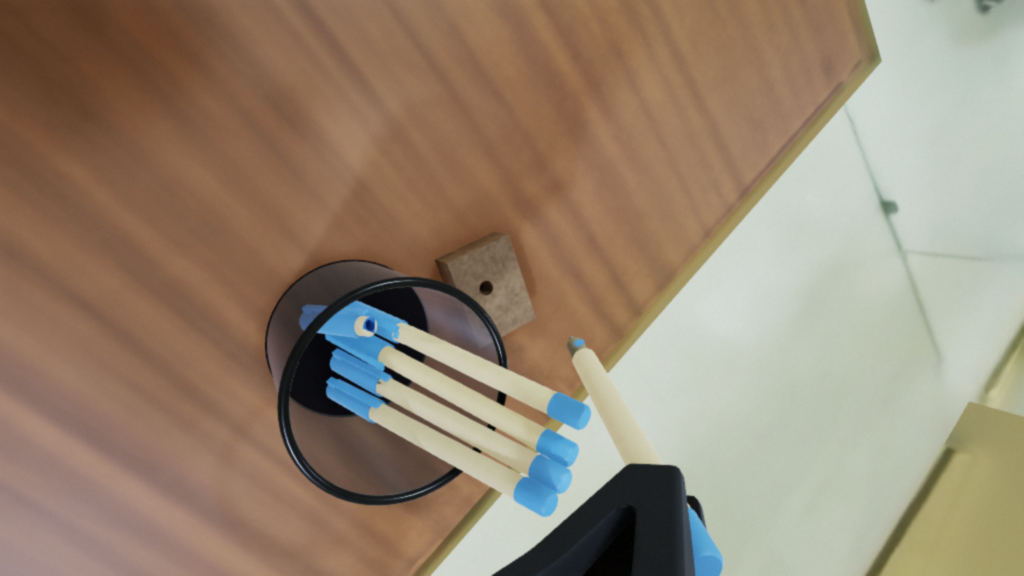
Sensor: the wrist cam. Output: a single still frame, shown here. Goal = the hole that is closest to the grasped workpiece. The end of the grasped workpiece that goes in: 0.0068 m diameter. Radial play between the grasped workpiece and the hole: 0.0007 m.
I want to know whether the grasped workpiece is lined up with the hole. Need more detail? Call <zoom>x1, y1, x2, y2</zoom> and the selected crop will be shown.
<zoom>370, 220, 660, 510</zoom>
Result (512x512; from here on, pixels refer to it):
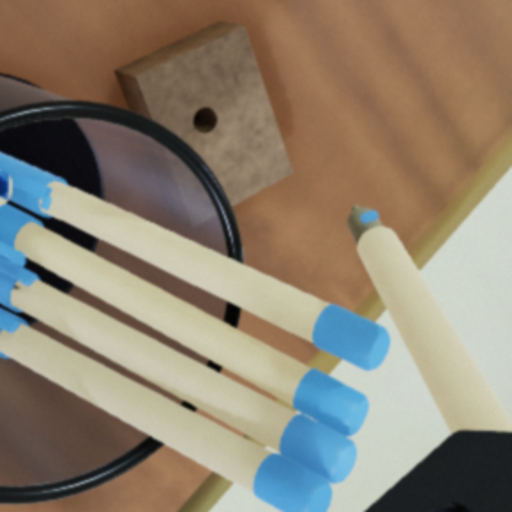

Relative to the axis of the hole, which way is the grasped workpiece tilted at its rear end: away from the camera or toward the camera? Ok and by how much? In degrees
Toward, 16 deg

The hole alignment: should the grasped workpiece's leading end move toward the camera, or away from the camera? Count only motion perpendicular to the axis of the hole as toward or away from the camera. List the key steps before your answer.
Leading end at [354, 207], hole at [205, 120]
Gap along the axis ≈ 91.2 mm
Pushed straight in, it lands at [186, 139]
Its miss has a component of 10.6 px toward the camera
Scale that way ≈ 2.88 px/mm
Offset = 10.6 / 2.88 = 3.7 mm
Final answer: Away

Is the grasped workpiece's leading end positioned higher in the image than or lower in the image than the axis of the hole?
Lower

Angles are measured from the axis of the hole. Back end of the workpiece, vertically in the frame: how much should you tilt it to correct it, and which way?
17°, up
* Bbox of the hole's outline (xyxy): [193, 107, 217, 133]
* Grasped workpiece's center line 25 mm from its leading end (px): [382, 257]
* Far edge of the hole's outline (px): [216, 124]
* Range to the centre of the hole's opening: 30.3 cm
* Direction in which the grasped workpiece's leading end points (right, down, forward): [-0.13, -0.32, 0.94]
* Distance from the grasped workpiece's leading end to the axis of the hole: 8.4 mm
